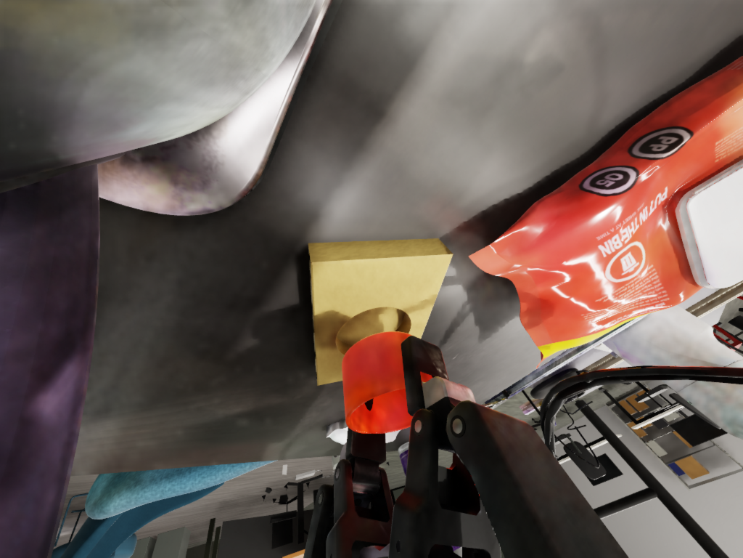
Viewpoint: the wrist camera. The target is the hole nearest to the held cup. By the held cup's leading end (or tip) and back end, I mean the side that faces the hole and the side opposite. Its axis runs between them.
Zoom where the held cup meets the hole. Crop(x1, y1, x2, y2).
crop(270, 280, 460, 470)
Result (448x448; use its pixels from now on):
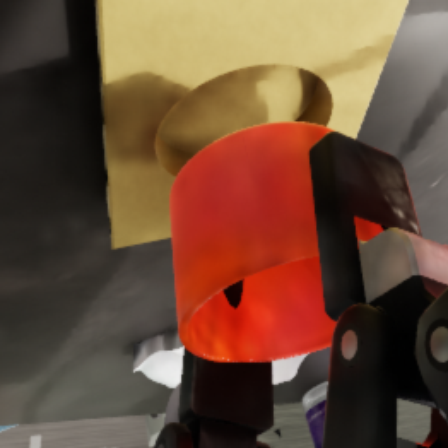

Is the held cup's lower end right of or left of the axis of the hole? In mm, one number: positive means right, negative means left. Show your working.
Leading end at [264, 178], hole at [246, 130]
Gap along the axis ≈ 16.2 mm
Pushed straight in, it lands at [247, 129]
Its miss has a component of 1.0 px right
Scale that way ≈ 3.5 px/mm
Offset = 1.0 / 3.5 = 0.3 mm
Final answer: 0.3
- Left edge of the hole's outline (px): [159, 161]
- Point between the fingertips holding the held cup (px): [288, 202]
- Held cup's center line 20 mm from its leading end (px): [283, 251]
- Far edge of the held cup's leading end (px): [279, 222]
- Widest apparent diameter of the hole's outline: 185 px
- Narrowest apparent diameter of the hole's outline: 109 px
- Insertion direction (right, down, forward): [-0.26, -0.62, 0.74]
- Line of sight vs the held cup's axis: 58°
